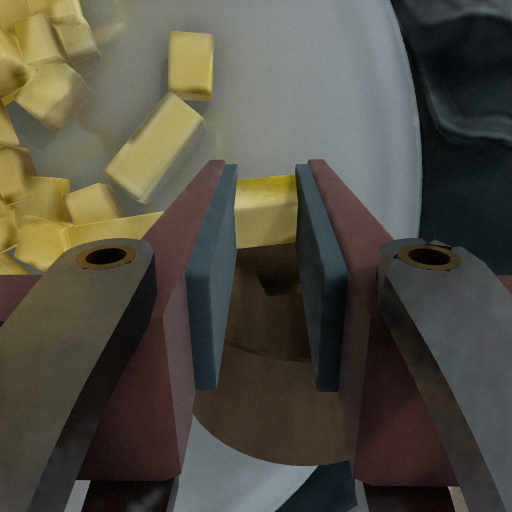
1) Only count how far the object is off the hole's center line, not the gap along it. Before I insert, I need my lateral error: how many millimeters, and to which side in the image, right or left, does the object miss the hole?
10 mm, left

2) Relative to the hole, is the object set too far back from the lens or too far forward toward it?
Too far back from the lens, 5 mm.

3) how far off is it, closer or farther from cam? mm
farther, 5 mm

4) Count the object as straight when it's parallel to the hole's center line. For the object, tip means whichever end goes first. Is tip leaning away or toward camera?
away

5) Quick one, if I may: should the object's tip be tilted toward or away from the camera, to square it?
Toward

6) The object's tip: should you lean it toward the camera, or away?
toward

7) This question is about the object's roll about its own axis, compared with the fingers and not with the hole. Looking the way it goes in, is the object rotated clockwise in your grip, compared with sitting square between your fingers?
No
